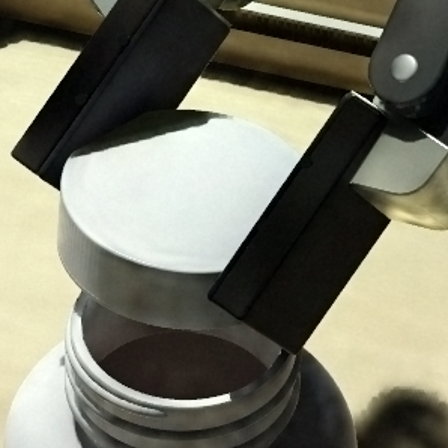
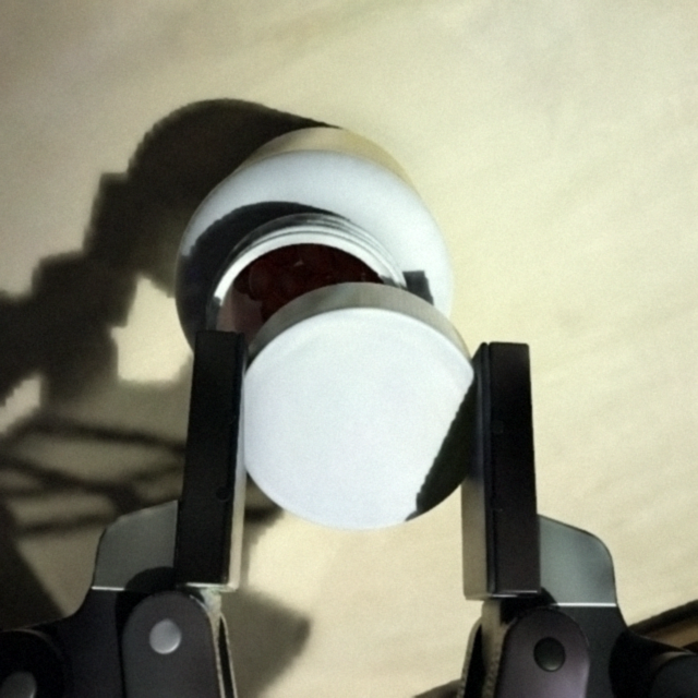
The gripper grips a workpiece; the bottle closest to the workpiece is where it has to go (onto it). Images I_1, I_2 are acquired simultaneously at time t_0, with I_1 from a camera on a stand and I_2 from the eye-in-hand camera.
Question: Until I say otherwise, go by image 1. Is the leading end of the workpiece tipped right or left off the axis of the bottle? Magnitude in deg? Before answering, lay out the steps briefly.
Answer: Leading end at (185, 244)
10 mm back along its center line: (190, 194)
If it were straight, that would be at (187, 196)
The difference has a component of 3.0 px right
At about 6.57 px/mm, that's 3.0 / 6.57 = 0.5 mm
Its back end leans asin(0.5 / 10) = 3° that way, so its leading end points left
Answer: 3 deg left
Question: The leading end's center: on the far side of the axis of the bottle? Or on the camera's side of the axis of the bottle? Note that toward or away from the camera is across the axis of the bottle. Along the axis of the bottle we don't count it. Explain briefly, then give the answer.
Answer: Image 1: leading end at (185, 244), bottle at (183, 324)
Image 2: leading end at (357, 393), bottle at (308, 332)
Let g be the gap along the axis, d the offset away from image 1's camera, and s the offset to the right in image 1
s ≈ -0.1 mm
In image 1 it looks 12.3 mm out along the axis: 0.7 g + 0.72 d = 12.3
In image 2 it looks 9.7 mm across the axis (right is positive): 0.77 d - 0.64 s = 9.7
Solving: g = 4.7 mm, d = 12.5 mm
Answer: Far side
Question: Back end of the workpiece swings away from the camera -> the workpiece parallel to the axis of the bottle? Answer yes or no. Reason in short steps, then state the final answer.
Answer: If it were straight, the workpiece would be seen about 46° from end-on
It's seen about 50° from end-on
Its back end leans 50 - 46 = 4° away from the camera, so its leading end points towards the camera
Answer: No
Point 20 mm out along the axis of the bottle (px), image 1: (186, 229)
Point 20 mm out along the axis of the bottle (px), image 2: (302, 374)
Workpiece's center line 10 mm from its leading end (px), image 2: (359, 422)
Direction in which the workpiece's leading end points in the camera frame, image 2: [-0.02, -0.40, 0.92]
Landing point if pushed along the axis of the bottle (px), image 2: (357, 383)
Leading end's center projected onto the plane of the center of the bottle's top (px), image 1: (185, 266)
